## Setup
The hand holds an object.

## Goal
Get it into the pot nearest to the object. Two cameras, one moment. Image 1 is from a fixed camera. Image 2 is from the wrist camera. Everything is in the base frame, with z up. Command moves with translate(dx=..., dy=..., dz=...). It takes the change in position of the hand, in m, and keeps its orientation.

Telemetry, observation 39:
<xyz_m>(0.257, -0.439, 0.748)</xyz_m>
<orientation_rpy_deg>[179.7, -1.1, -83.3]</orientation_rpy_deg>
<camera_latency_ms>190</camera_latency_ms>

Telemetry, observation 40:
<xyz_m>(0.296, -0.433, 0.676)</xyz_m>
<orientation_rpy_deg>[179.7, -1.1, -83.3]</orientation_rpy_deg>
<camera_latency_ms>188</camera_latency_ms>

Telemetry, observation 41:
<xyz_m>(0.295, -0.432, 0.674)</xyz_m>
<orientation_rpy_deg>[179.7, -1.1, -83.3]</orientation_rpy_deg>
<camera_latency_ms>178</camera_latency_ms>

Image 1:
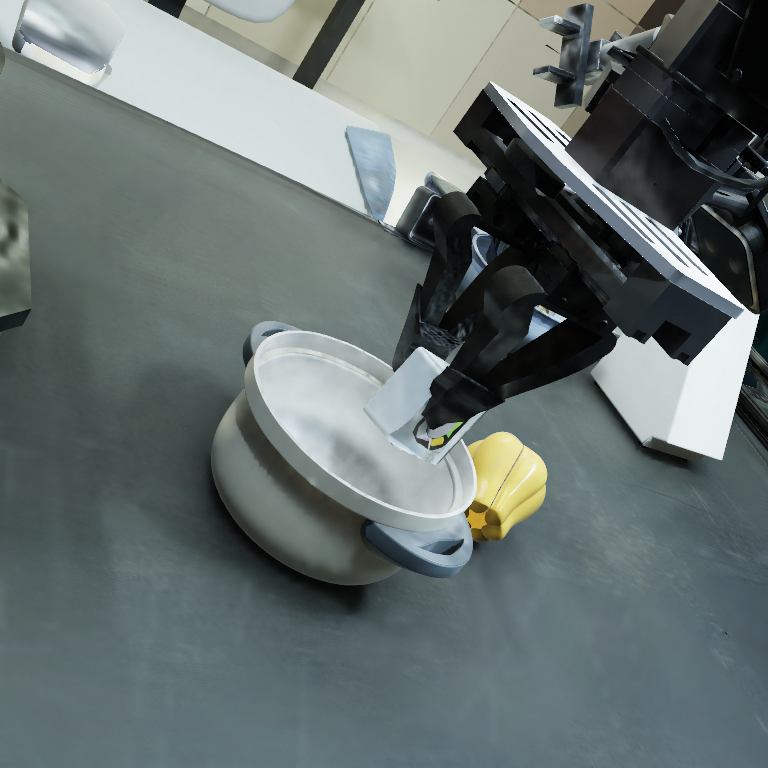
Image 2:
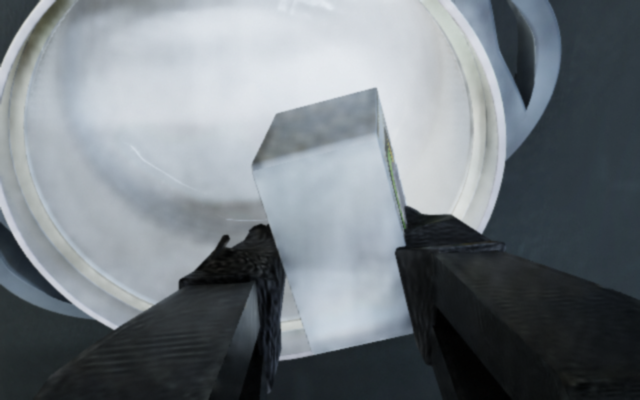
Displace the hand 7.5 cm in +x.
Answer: translate(dx=0.075, dy=0.000, dz=0.000)
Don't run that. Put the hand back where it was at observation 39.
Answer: translate(dx=-0.038, dy=-0.007, dz=0.074)
